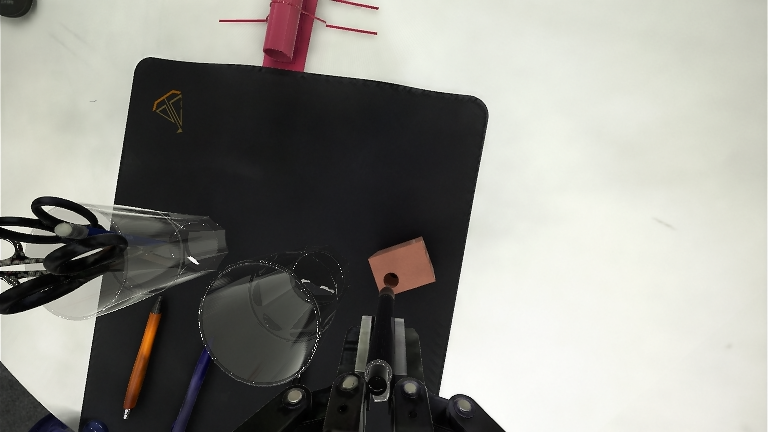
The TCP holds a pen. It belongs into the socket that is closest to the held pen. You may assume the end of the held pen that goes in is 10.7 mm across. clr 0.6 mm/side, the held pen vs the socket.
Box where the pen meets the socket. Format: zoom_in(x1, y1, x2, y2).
zoom_in(350, 220, 450, 320)
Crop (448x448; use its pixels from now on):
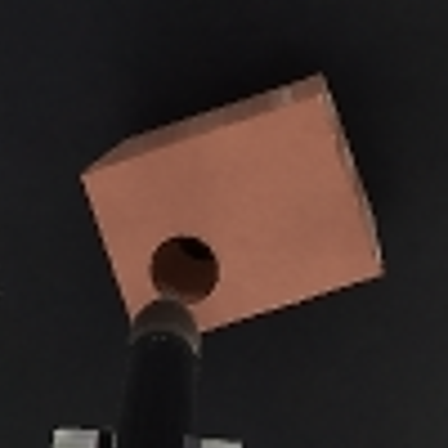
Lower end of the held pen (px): [168, 302]
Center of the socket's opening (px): [184, 270]
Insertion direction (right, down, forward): [0.13, 0.00, 0.99]
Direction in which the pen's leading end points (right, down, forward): [0.04, -0.02, 1.00]
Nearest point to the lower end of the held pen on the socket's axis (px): [179, 278]
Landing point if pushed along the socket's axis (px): [172, 293]
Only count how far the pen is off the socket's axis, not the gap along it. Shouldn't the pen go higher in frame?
Yes
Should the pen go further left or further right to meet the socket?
right
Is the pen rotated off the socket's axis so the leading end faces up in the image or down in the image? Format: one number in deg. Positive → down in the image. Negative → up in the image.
-1
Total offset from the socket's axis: 5 mm
